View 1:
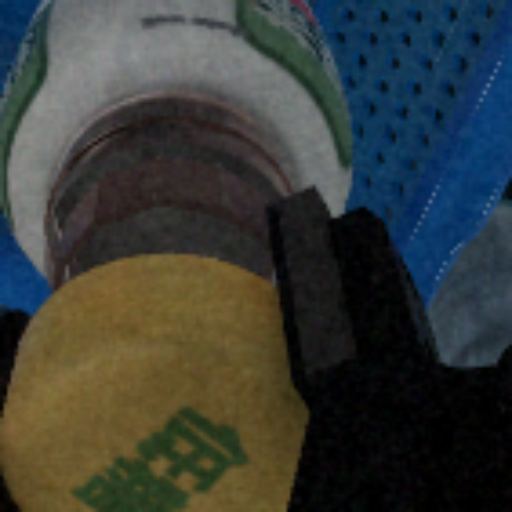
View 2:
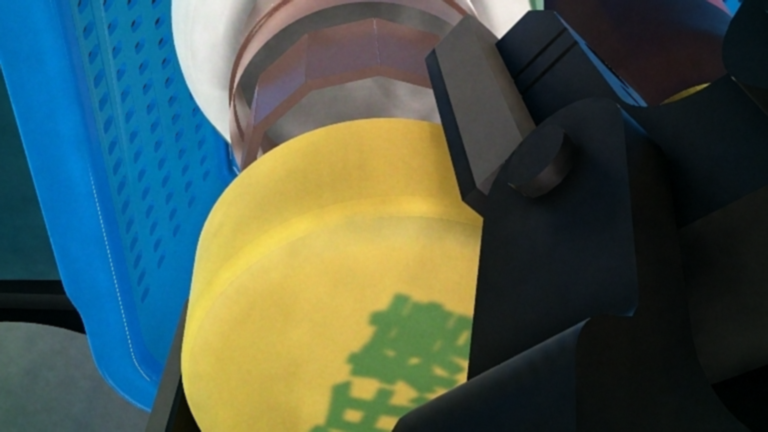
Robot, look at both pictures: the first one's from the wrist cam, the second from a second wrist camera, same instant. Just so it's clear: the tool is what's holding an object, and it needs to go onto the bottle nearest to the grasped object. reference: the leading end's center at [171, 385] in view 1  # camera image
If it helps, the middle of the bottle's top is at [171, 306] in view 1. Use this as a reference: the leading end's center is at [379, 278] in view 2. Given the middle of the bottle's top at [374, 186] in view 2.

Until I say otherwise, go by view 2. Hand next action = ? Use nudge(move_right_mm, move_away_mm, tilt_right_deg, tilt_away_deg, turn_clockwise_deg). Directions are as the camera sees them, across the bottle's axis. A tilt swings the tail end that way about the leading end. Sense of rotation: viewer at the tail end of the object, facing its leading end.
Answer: nudge(0.3, 0.5, -1, 3, 0)
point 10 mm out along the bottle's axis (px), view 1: [171, 345]
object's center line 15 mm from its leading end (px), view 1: [165, 462]
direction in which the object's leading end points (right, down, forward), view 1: [0.10, -0.43, 0.90]
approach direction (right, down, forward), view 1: [0.06, -0.39, 0.92]
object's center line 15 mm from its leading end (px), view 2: [391, 373]
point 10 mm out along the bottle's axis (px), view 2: [378, 234]
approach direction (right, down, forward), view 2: [-0.06, -0.60, 0.80]
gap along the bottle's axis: 18 mm
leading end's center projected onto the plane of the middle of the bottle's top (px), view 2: [371, 184]
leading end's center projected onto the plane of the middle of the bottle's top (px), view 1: [173, 309]
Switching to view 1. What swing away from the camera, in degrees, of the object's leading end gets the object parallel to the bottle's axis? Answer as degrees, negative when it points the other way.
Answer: +2.6
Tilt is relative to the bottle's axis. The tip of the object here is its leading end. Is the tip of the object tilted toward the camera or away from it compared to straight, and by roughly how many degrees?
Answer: Toward the camera, 2.6°
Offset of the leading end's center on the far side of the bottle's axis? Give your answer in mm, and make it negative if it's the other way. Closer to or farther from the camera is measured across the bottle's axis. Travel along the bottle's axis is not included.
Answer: +1
